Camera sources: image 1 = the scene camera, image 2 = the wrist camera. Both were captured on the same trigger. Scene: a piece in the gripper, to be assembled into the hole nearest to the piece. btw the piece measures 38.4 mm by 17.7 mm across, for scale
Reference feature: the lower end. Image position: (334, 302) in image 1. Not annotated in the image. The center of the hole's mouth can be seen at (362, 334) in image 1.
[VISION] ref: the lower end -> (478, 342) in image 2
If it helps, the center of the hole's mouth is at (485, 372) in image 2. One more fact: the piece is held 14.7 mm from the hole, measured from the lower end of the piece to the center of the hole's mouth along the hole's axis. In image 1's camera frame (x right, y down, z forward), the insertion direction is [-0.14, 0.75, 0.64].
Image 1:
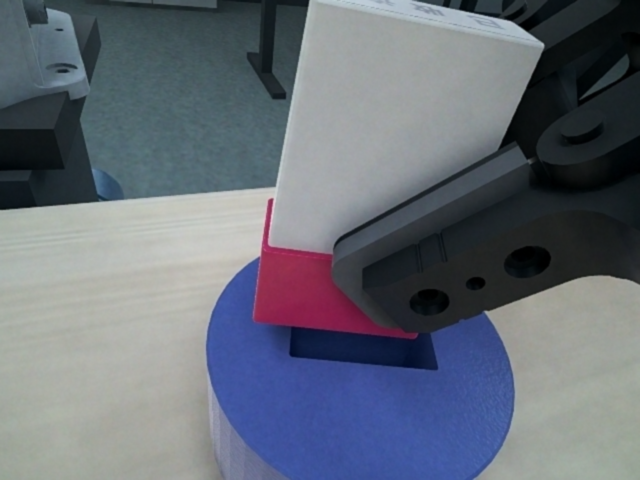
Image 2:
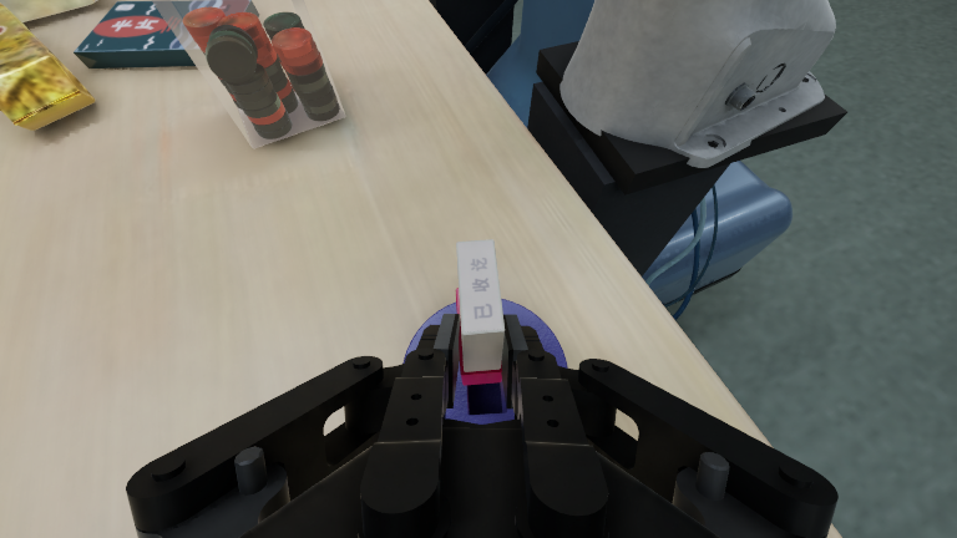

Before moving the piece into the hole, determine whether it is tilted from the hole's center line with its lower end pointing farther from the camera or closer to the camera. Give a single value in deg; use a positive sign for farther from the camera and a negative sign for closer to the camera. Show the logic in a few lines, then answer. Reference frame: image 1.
If it were straight, the piece would be seen about 42° from end-on
It's seen about 43° from end-on
Its upper end leans 43 - 42 = 1° farther from the camera, so its lower end points closer to the camera
Answer: -1
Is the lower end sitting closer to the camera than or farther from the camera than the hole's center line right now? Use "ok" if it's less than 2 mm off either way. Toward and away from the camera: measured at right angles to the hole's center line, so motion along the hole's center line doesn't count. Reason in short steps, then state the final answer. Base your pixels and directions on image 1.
Image 1: lower end at (334, 302), hole at (362, 334)
Image 2: lower end at (478, 342), hole at (485, 372)
Let g be the gap along the axis, d the offset away from image 1's camera, and s the offset to the right in image 1
s ≈ -9.2 mm
In image 1 it looks 4.9 mm out along the axis: 0.63 g + 0.77 d + 0.05 s = 4.9
In image 2 it looks -3.7 mm across the axis (right is positive): 0.99 d - 0.15 s = -3.7
Solving: g = 14.8 mm, d = -5.1 mm
Answer: closer
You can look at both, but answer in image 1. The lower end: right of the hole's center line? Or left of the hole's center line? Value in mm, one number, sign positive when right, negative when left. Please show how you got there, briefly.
Lower end at (334, 302), hole at (362, 334)
Gap along the axis ≈ 14.7 mm
Pushed straight in, it lands at (325, 338)
Its miss has a component of 34.3 px left
Scale that way ≈ 3.73 px/mm
Offset = 34.3 / 3.73 = 9.2 mm
Answer: -9.2
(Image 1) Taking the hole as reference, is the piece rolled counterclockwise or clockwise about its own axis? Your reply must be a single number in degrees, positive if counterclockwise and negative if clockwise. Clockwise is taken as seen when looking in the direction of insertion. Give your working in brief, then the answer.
Across its lower end, its midline runs from (256, 293) to (410, 310)
Matched to the hole, that would run from (256, 291) to (410, 311)
So it's rolled about 1° counterclockwise
Answer: +1
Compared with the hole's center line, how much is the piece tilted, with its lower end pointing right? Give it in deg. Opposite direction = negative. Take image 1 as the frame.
-2
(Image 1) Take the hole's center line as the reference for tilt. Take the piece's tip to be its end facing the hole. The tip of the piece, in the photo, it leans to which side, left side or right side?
left
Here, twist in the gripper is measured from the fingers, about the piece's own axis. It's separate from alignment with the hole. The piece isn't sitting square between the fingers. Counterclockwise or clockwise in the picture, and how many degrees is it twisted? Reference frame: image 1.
Counterclockwise, 5°
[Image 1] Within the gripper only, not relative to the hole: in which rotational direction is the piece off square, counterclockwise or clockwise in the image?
Counterclockwise
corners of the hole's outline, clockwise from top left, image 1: (293, 301), (426, 314), (439, 370), (289, 356)
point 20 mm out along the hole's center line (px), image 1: (379, 284)
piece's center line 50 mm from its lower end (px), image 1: (394, 107)
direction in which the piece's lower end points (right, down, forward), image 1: [-0.18, 0.75, 0.64]
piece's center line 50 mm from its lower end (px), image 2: (478, 301)
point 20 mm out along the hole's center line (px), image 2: (485, 360)
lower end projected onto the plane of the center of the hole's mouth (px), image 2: (478, 352)
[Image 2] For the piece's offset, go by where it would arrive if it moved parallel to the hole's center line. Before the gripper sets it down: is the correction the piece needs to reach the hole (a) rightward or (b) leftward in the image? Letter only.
a
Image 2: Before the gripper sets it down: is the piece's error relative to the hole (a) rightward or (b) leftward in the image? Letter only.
b
